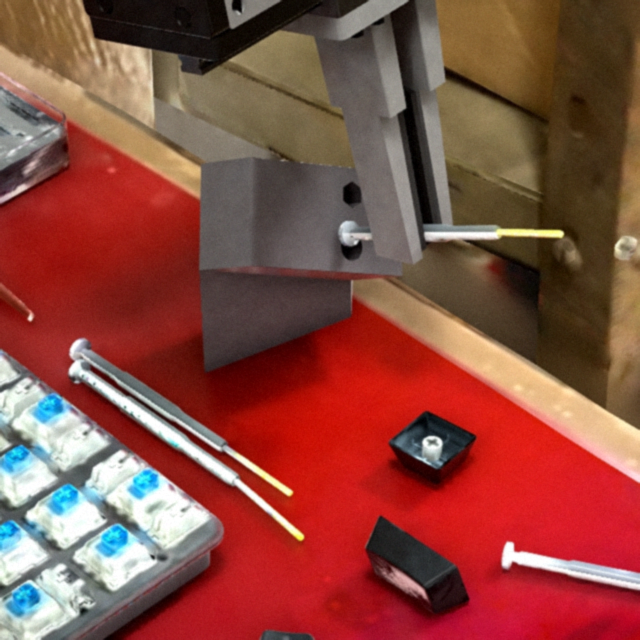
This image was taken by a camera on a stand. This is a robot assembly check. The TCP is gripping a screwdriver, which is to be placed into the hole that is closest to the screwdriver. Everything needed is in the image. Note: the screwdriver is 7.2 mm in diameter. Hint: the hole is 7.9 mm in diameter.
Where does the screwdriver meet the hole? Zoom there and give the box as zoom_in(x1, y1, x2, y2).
zoom_in(280, 200, 380, 300)
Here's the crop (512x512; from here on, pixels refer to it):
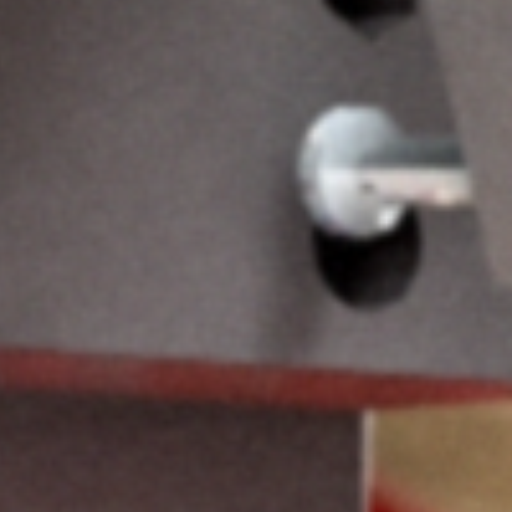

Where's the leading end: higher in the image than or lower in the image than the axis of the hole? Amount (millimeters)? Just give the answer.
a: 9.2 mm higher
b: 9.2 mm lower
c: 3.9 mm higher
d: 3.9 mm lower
c

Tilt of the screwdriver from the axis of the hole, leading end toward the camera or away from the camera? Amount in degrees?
Toward, 4 degrees

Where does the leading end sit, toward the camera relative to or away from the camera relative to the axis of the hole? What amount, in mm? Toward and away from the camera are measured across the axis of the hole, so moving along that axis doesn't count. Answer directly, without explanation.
Toward, 1.7 mm

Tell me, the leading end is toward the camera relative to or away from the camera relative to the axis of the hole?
Toward
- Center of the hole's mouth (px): (367, 241)
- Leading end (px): (340, 172)
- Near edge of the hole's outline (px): (312, 246)

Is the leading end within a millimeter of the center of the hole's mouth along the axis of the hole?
Yes
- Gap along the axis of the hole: 0.3 mm
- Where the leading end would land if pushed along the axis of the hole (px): (337, 172)
